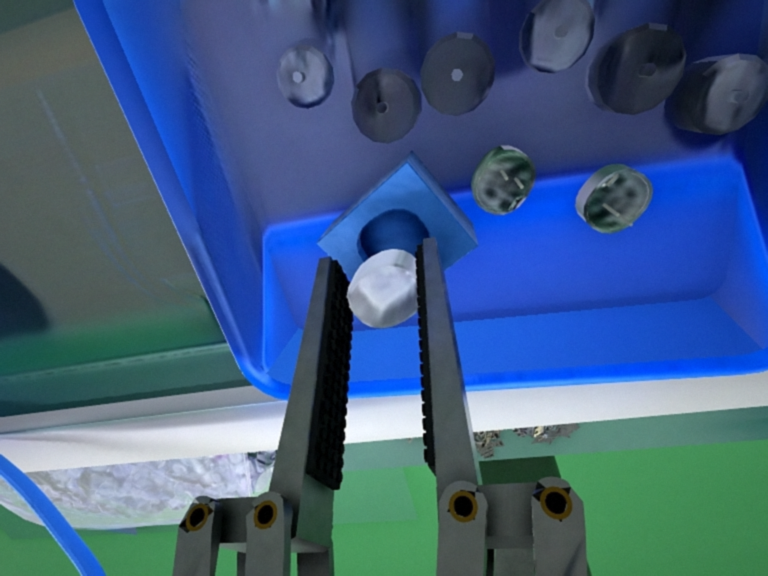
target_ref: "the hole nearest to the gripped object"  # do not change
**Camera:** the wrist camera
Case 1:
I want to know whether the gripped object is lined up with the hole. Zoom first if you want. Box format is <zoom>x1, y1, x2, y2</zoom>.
<zoom>310, 160, 500, 350</zoom>
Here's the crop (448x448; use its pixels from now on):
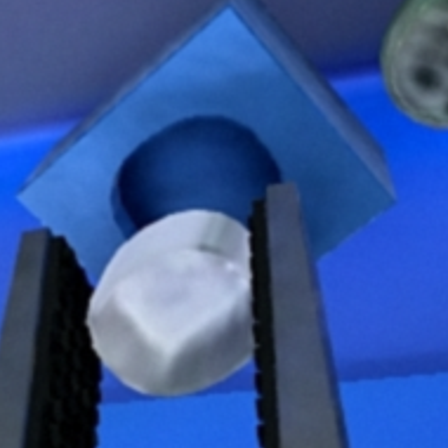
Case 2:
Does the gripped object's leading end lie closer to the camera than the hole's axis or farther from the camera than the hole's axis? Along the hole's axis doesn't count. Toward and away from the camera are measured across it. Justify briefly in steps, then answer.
Leading end at [187, 284], hole at [195, 196]
Gap along the axis ≈ 14.7 mm
Pushed straight in, it lands at [196, 250]
Its miss has a component of 51.6 px farther from the camera
Scale that way ≈ 5.29 px/mm
Offset = 51.6 / 5.29 = 9.8 mm
=> farther
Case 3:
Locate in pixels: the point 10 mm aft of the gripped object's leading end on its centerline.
[179, 310]
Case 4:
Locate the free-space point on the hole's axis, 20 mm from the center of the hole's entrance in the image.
[182, 239]
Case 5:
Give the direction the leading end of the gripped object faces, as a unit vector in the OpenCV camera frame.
[0.13, -0.43, 0.89]
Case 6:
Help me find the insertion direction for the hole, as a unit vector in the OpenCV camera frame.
[0.12, -0.43, 0.90]
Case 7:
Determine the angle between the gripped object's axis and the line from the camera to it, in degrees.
26°
